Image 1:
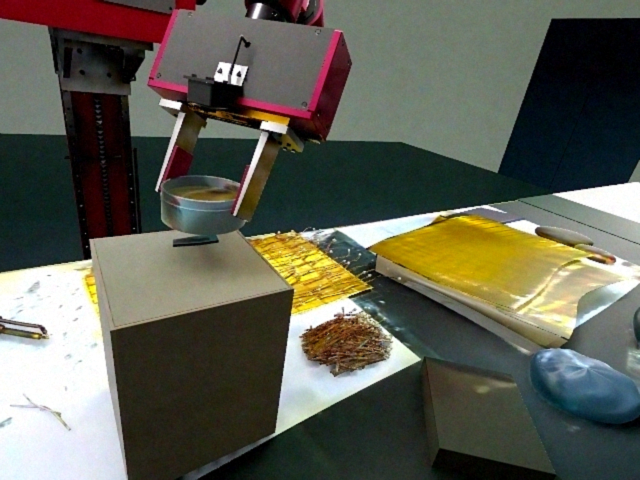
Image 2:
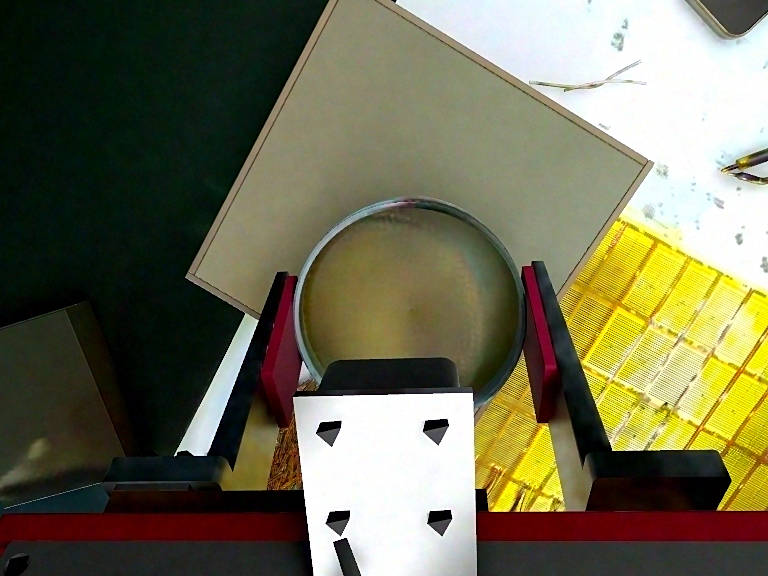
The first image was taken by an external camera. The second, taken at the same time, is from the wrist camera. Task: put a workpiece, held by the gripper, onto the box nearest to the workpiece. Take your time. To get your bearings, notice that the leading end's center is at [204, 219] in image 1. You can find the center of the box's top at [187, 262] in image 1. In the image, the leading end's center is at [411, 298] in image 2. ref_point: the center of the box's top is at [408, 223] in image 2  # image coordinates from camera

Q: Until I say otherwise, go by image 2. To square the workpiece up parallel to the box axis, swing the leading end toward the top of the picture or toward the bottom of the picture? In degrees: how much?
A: 1 deg down
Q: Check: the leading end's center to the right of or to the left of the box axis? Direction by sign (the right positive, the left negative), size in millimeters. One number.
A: 2.5
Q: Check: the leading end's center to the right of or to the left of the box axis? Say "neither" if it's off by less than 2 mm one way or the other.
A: Right
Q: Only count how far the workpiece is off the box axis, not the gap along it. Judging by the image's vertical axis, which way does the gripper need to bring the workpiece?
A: Up
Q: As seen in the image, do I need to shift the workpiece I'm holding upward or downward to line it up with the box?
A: upward
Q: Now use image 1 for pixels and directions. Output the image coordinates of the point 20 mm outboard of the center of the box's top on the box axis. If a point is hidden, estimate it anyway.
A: [187, 241]
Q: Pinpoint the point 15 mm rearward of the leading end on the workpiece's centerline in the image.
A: [205, 203]
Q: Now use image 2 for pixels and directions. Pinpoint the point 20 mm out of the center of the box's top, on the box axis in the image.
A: [406, 227]
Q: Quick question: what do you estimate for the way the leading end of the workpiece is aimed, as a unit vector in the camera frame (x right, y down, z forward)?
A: [0.08, -0.21, 0.97]
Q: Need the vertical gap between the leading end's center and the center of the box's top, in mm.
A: 32.8
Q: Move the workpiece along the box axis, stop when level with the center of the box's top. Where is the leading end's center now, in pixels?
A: [414, 281]
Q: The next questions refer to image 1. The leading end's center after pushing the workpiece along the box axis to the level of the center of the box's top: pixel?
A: [204, 252]
